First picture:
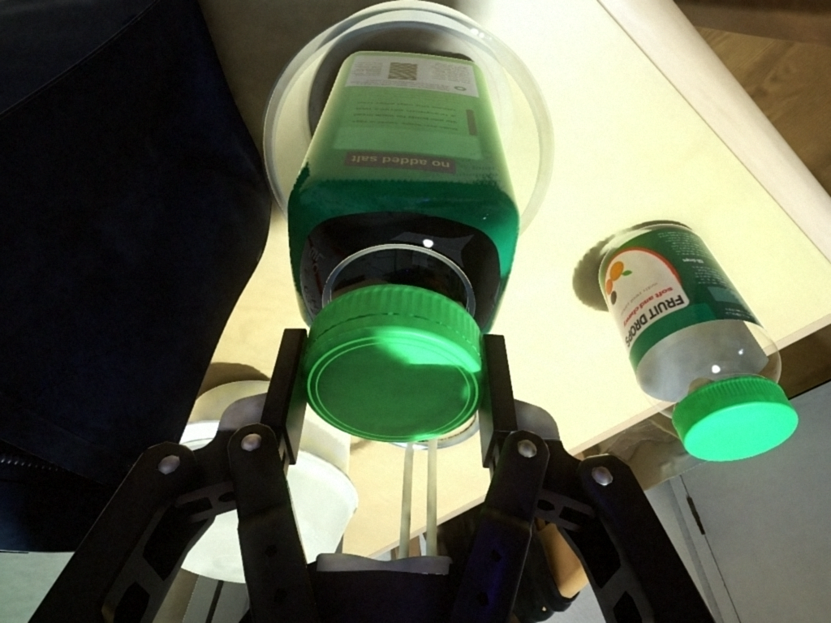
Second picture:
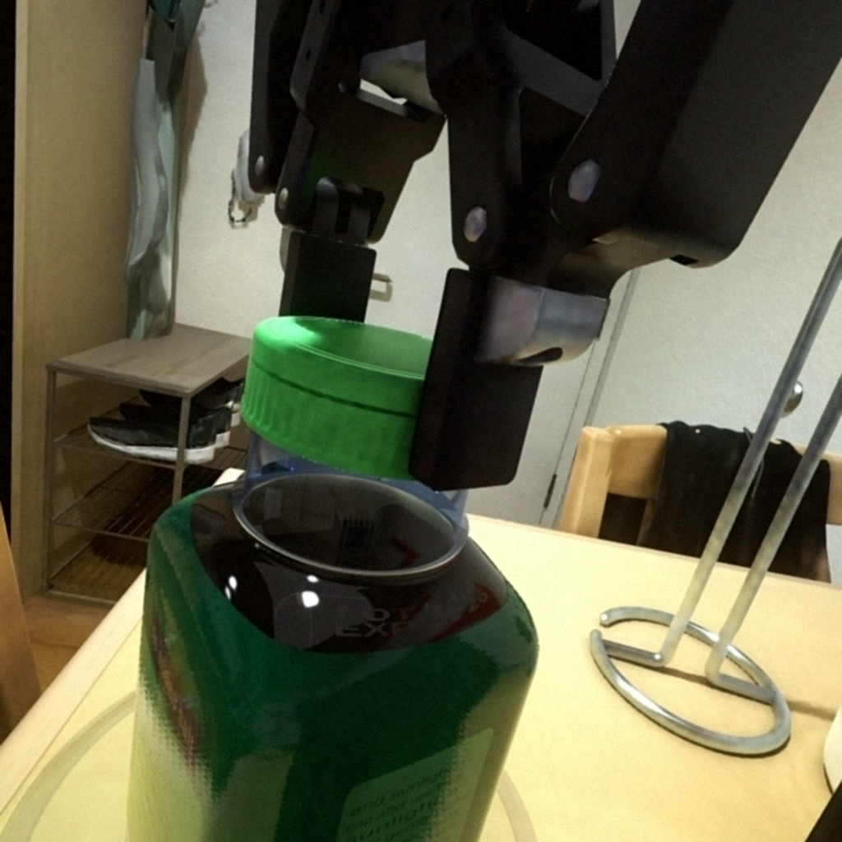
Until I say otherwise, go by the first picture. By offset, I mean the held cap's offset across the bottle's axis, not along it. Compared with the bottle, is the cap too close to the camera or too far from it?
Too far

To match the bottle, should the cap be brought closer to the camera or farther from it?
Closer

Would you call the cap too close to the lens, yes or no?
No
